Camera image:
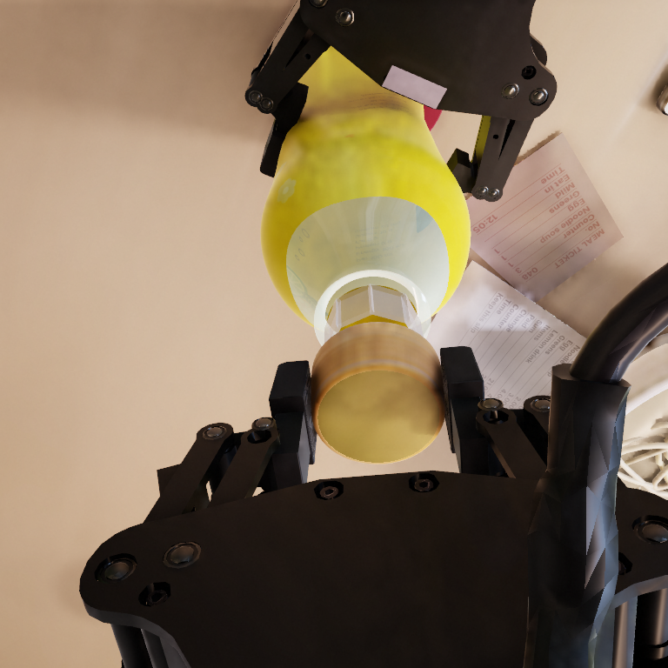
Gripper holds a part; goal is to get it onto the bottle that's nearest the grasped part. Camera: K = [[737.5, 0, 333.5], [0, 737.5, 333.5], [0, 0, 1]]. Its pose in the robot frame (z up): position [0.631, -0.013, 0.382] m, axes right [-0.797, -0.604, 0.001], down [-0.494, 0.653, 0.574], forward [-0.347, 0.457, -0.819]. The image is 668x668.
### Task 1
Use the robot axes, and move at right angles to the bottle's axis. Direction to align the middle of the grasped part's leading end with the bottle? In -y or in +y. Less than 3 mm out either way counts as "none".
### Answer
none
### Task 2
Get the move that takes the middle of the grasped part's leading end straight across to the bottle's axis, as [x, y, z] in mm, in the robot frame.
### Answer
[-1.3, 1.4, 0.0]
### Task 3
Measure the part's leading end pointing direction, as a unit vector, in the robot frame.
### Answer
[-0.01, -0.01, -1.00]
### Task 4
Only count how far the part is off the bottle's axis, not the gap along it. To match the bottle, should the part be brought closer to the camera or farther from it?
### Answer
Farther
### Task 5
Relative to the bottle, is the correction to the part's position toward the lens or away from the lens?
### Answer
Away from the lens
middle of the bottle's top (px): (374, 352)
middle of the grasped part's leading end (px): (376, 374)
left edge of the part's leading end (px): (312, 378)
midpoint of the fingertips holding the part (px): (377, 396)
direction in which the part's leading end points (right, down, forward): [0.01, -0.57, 0.82]
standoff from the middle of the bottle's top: 0.0117 m
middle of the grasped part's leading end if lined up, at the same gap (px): (376, 380)
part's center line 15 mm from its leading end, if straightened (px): (379, 415)
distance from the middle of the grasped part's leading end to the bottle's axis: 0.0019 m
